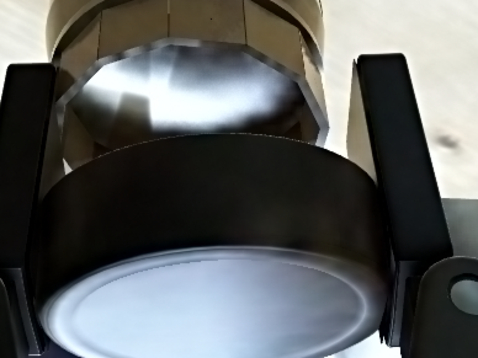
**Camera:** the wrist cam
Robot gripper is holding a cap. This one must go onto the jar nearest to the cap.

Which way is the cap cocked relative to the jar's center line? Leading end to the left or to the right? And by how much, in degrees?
2° left

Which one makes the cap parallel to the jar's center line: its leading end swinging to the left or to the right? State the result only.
right

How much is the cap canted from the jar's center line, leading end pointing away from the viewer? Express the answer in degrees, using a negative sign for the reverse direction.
-12

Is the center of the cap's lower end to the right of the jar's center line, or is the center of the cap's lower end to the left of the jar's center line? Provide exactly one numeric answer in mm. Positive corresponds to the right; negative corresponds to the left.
3.1

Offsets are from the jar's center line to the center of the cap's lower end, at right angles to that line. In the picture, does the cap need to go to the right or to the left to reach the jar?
It needs to go to the left.
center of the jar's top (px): (187, 142)
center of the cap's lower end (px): (210, 215)
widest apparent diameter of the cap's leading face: 342 px
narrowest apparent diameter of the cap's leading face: 161 px
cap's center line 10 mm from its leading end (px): (214, 283)
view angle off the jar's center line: 48°
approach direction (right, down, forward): [0.00, -0.58, 0.81]
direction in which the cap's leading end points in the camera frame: [-0.03, -0.73, 0.68]
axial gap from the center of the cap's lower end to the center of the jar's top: 13.6 mm
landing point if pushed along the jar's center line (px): (207, 142)
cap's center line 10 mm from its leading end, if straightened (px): (212, 275)
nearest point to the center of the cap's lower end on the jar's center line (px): (188, 214)
